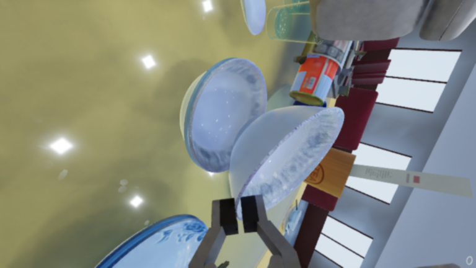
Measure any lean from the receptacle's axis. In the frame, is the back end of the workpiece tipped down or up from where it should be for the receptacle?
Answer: down
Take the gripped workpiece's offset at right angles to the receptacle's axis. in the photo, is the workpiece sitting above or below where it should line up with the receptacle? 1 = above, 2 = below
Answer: 2
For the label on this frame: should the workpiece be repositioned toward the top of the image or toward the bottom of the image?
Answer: Top
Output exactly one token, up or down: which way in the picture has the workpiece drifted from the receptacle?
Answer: down
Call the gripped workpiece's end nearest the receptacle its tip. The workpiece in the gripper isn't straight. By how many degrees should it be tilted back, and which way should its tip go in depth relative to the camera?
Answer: 5°, tip toward the camera
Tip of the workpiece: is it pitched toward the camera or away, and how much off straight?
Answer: Away, 5°
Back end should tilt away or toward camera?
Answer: away
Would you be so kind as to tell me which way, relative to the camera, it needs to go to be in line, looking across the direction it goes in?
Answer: Toward the camera
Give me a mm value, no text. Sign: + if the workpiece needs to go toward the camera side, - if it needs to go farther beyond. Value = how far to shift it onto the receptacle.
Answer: 2.7
